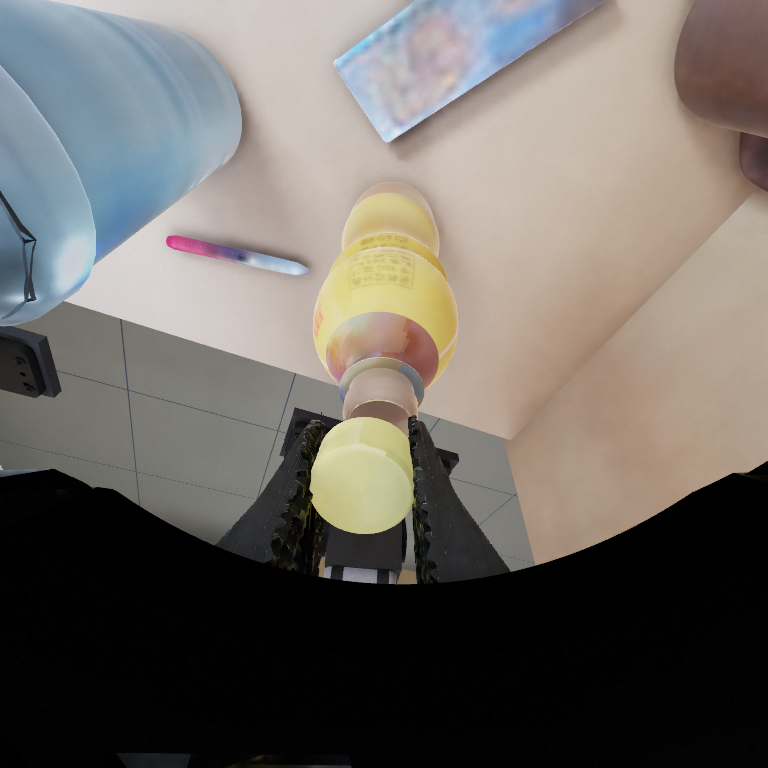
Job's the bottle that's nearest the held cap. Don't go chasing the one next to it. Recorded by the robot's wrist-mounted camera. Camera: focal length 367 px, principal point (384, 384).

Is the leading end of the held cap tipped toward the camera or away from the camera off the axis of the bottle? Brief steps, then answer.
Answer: Leading end at (367, 460)
10 mm back along its center line: (363, 478)
If it were straight, that would be at (364, 487)
The difference has a component of 6.8 px toward the camera
At about 1.94 px/mm, that's 6.8 / 1.94 = 3.5 mm
Its tail end leans asin(3.5 / 10) = 20° that way, so its leading end points away from the camera
Answer: Away
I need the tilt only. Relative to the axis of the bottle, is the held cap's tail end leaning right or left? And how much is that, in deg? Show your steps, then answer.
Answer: Leading end at (367, 460)
10 mm back along its center line: (363, 478)
If it were straight, that would be at (364, 487)
The difference has a component of 1.8 px left
At about 3.41 px/mm, that's 1.8 / 3.41 = 0.5 mm
Its tail end leans asin(0.5 / 10) = 3° that way, so its leading end points right
Answer: Left, 3°
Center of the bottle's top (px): (379, 423)
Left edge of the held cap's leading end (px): (319, 455)
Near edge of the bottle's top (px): (381, 397)
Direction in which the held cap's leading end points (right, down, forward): [0.06, -0.35, 0.93]
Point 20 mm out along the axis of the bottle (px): (376, 470)
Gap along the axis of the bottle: 16.7 mm
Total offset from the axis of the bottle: 3.4 mm
